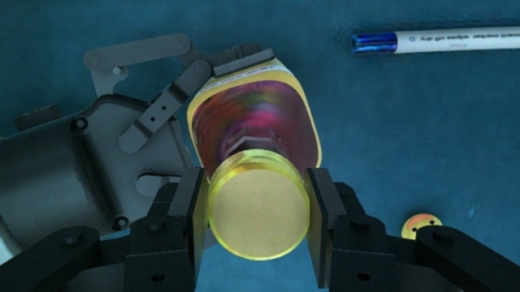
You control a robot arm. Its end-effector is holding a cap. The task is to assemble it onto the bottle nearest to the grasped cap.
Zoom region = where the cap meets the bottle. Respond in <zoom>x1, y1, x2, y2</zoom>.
<zoom>160, 90, 340, 270</zoom>
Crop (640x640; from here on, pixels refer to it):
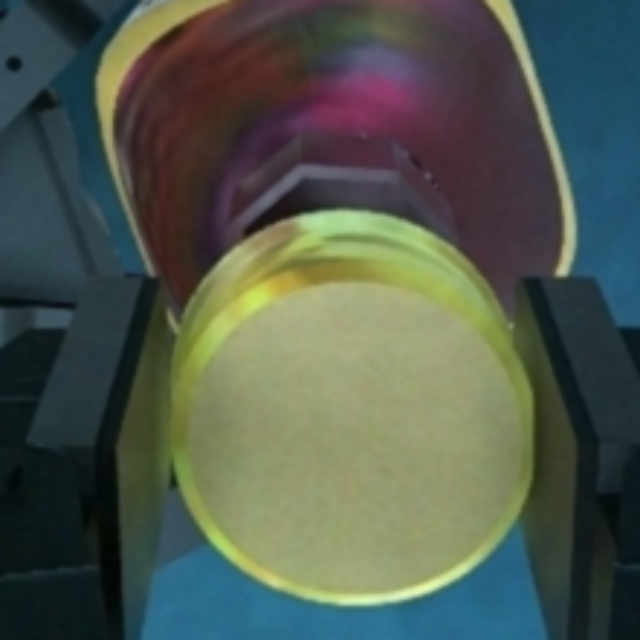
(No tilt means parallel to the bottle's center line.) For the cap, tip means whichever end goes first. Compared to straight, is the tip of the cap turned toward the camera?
No
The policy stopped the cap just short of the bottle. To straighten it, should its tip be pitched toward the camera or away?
Its tip should be pitched toward the camera.
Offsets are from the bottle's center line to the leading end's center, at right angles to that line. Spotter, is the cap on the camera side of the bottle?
No
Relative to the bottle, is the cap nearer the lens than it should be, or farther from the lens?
Farther
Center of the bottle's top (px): (339, 280)
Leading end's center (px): (343, 374)
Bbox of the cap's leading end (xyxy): [172, 208, 514, 534]
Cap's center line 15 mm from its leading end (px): (347, 416)
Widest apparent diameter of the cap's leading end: 342 px
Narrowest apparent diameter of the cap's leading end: 324 px
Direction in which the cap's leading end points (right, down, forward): [-0.03, -0.15, 0.99]
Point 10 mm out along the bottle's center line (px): (341, 306)
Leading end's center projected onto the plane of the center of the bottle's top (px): (340, 301)
